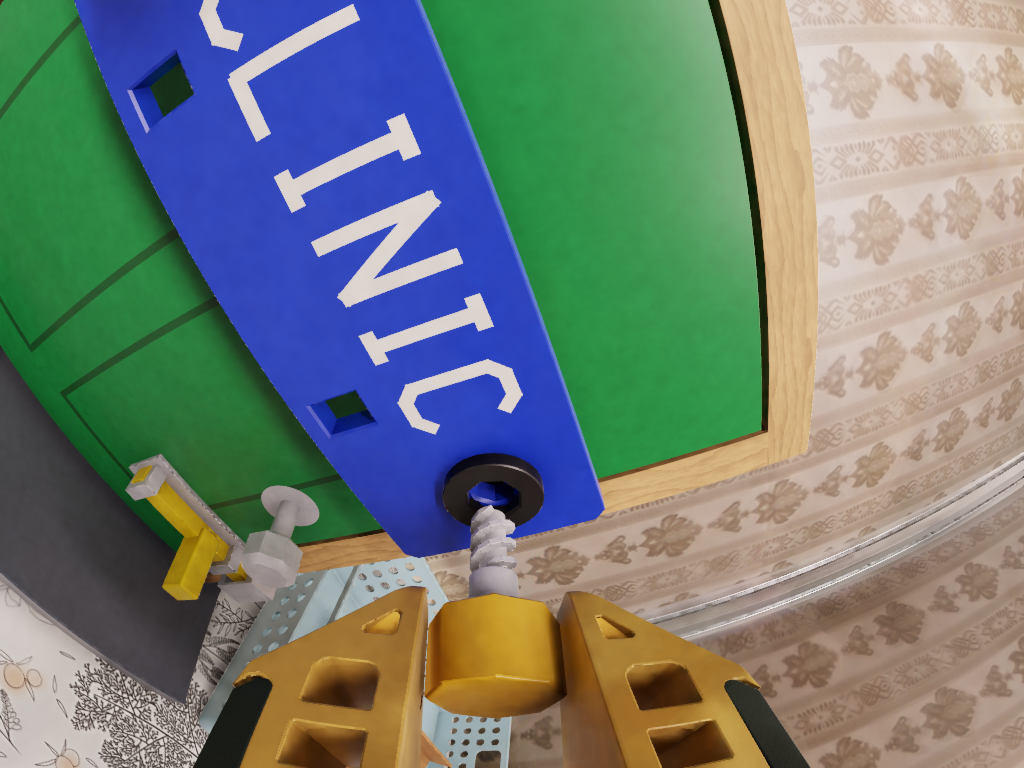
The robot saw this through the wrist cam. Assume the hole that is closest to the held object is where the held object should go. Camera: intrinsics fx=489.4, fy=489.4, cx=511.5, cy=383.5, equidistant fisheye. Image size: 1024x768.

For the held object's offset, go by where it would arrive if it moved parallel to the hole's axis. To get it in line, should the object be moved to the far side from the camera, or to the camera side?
To the camera side, 2.7 mm.

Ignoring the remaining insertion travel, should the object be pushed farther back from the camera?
No.
